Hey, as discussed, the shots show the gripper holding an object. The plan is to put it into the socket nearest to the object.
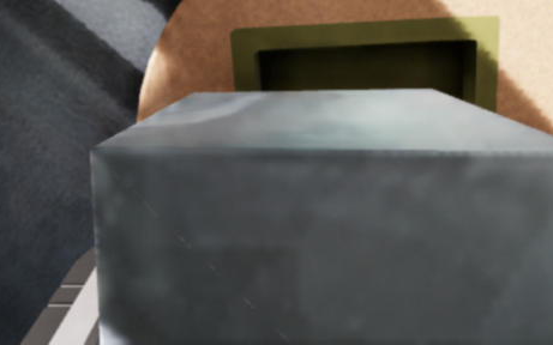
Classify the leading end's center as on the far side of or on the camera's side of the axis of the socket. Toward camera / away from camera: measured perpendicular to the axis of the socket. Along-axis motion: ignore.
Far side
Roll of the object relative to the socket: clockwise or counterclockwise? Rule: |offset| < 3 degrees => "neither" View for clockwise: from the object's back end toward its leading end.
neither
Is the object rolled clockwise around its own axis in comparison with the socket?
Yes
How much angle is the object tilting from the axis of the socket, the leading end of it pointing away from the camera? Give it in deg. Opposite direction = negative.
1
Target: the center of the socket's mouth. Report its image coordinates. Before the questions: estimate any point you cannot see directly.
x=368, y=152
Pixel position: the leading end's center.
x=314, y=204
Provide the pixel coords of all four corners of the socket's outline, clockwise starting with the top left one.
x=253, y=49, x=477, y=38, x=471, y=243, x=269, y=255
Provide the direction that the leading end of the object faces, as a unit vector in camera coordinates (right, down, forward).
[-0.02, -0.18, 0.98]
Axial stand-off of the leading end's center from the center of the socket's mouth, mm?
21.1 mm
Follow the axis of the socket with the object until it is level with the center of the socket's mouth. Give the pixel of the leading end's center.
x=313, y=178
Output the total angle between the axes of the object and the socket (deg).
1
